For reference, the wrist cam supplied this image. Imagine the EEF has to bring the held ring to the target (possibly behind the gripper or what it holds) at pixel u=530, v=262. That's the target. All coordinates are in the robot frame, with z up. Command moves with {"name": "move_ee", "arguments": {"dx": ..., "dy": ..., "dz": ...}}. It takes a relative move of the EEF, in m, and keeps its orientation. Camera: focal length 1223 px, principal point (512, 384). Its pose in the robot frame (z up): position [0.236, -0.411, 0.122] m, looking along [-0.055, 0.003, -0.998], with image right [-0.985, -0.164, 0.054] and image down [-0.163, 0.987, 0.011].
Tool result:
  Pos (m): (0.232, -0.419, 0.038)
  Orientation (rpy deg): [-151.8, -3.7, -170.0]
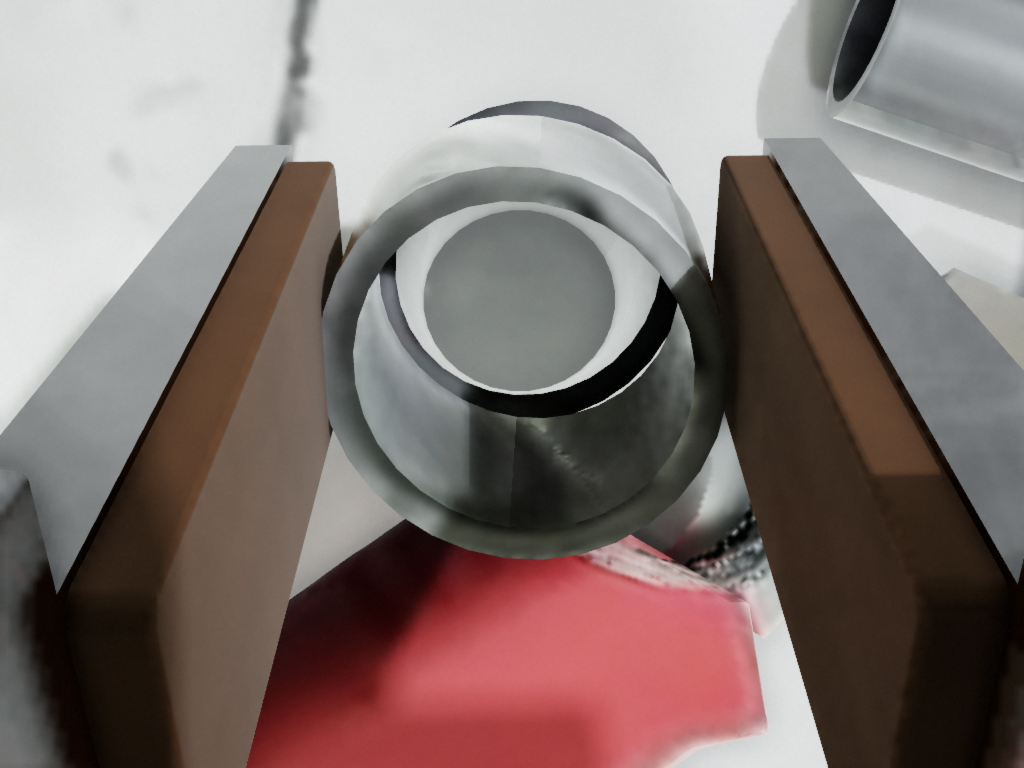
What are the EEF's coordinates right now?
(0.232, -0.419, 0.038)

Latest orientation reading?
[-151.8, -3.7, -170.0]

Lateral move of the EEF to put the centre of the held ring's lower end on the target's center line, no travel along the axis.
{"name": "move_ee", "arguments": {"dx": 0.000, "dy": -0.002, "dz": 0.000}}
